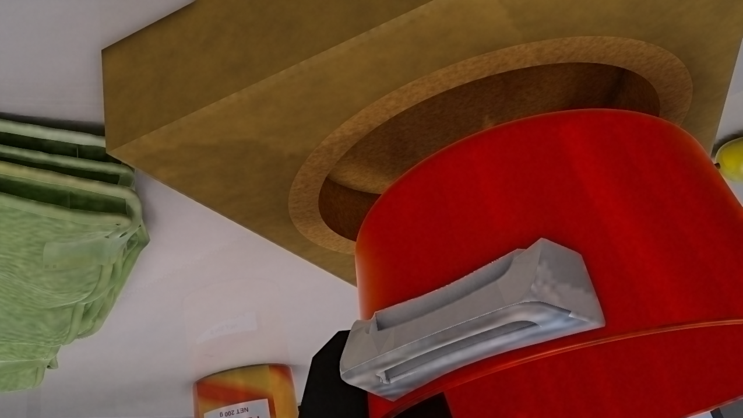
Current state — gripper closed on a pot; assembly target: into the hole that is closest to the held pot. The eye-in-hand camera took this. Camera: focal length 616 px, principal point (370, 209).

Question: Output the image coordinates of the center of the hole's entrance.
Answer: (485, 175)
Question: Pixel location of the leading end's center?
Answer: (519, 210)
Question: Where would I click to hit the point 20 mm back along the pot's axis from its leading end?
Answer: (544, 286)
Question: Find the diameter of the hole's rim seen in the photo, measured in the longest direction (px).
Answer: 357 px
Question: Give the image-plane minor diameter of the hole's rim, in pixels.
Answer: 150 px
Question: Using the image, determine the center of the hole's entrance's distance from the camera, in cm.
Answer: 15.7 cm
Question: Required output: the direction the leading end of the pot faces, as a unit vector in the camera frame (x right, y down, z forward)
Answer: [-0.15, -0.84, 0.52]
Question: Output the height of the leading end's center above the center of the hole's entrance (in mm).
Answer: 12.1 mm
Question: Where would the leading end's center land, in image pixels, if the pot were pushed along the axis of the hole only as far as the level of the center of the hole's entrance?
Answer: (504, 167)
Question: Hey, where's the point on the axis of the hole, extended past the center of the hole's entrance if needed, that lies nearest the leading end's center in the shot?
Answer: (500, 218)
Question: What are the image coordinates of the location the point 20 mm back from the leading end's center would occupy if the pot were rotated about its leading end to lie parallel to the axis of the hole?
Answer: (548, 289)
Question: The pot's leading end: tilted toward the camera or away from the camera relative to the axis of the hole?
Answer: Away
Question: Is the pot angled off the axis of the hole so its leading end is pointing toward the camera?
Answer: No
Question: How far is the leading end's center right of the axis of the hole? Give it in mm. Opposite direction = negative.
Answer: 4.8
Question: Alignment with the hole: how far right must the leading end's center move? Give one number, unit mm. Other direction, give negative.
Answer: -4.8
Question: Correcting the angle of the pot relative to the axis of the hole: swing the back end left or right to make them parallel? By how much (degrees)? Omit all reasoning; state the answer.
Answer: Right, 1 degree
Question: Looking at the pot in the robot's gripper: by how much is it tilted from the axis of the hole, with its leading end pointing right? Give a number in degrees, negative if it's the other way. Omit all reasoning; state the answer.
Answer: 1
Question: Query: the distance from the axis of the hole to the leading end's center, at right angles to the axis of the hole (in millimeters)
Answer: 4.9 mm
